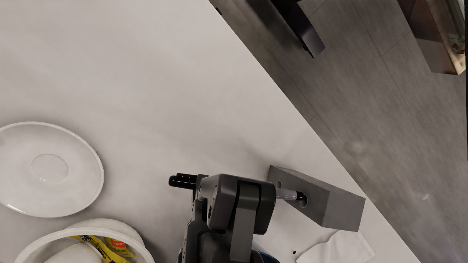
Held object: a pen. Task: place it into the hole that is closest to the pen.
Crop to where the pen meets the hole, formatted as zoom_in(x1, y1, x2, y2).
zoom_in(260, 140, 360, 240)
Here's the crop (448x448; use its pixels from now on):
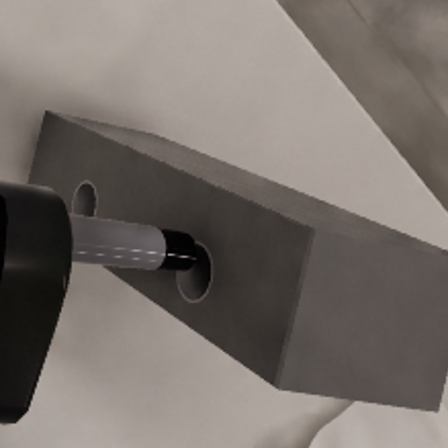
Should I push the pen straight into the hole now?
Not yet. Swing the pen's back end 2.9° toward the top of the picture and 3.1° to the far side, pivoting on its leading end. Shift the pen 4 mm toward the bottom of the picture and 2 mm to the near side. Then slide it straight in.
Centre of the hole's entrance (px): (194, 271)
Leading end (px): (186, 251)
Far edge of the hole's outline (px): (178, 268)
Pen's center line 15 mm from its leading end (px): (133, 245)
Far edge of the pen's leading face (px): (174, 250)
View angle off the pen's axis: 51.6°
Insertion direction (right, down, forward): [0.93, 0.24, 0.28]
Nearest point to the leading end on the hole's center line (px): (189, 270)
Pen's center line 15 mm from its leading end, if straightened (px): (131, 241)
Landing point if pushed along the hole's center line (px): (191, 252)
